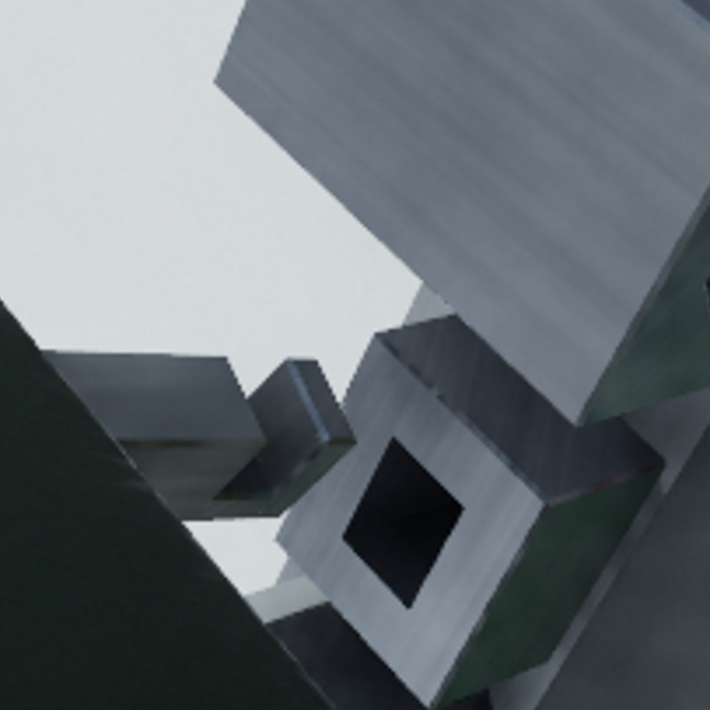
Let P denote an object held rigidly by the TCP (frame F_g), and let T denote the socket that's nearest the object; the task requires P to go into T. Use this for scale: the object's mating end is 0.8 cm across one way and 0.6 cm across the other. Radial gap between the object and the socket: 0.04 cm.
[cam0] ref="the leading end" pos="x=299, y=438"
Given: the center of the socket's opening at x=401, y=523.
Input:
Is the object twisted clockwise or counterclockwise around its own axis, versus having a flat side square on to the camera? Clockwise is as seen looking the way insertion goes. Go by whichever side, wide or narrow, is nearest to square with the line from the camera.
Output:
counterclockwise

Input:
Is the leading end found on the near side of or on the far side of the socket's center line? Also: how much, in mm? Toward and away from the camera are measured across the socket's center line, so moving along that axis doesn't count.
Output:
4 mm to the near side

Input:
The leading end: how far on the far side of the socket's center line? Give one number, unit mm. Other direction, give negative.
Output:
-4

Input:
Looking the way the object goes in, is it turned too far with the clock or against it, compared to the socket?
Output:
With it

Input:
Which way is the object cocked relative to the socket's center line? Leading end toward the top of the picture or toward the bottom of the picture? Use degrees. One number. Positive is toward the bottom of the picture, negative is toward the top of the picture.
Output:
11
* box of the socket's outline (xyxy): [340, 434, 465, 611]
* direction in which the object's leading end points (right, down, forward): [0.73, 0.03, 0.68]
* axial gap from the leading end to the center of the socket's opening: 9 mm
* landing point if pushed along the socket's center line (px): x=409, y=408
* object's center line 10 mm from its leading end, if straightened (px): x=169, y=474
